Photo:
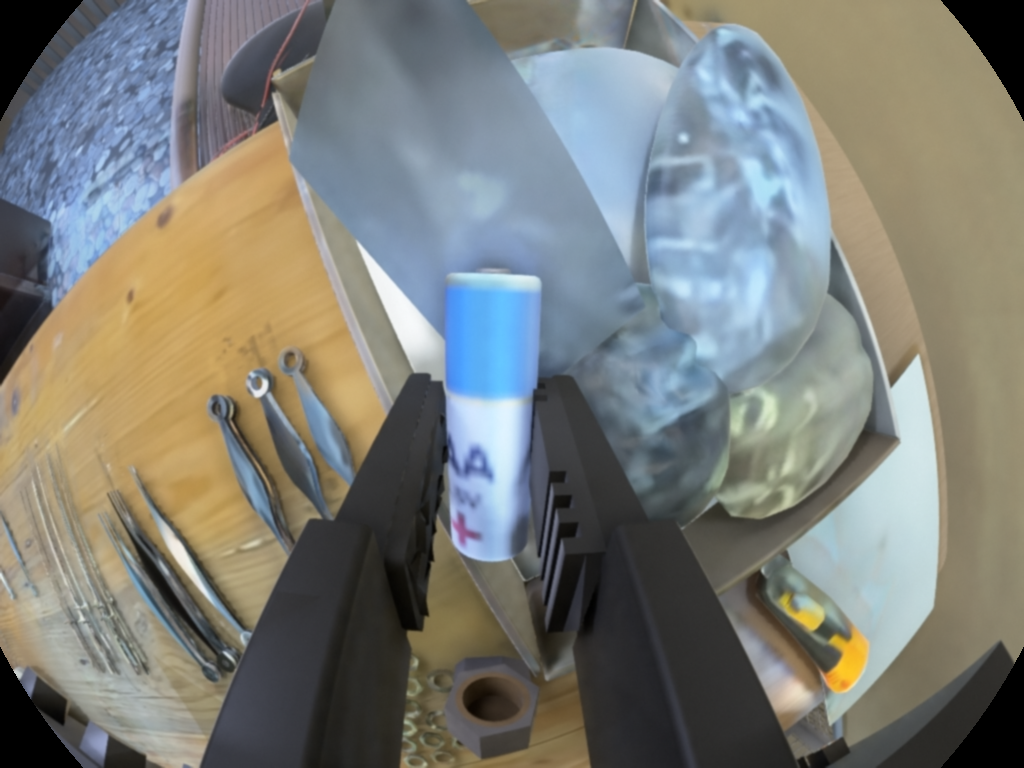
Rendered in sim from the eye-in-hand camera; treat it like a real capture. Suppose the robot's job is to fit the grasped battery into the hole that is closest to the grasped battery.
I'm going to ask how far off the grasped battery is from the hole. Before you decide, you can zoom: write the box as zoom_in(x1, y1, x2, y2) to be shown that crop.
zoom_in(250, 188, 830, 768)
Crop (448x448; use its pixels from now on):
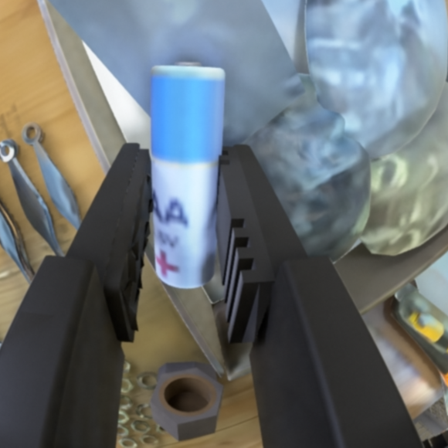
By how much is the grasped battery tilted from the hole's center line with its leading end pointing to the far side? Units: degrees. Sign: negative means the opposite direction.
3
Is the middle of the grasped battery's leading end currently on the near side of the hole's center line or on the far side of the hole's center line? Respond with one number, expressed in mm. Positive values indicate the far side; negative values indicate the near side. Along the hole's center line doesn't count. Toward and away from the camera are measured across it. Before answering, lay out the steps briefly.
Leading end at (185, 273), hole at (187, 394)
Gap along the axis ≈ 63.0 mm
Pushed straight in, it lands at (186, 398)
Its miss has a component of 4.6 px to the near side
Scale that way ≈ 2.04 px/mm
Offset = 4.6 / 2.04 = 2.3 mm
Answer: -2.3
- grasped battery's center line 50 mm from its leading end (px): (188, 67)
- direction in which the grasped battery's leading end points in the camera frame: [-0.03, 0.96, 0.28]
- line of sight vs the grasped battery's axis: 51°
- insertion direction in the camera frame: [-0.02, 0.97, 0.23]
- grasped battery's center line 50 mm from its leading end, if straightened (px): (187, 67)
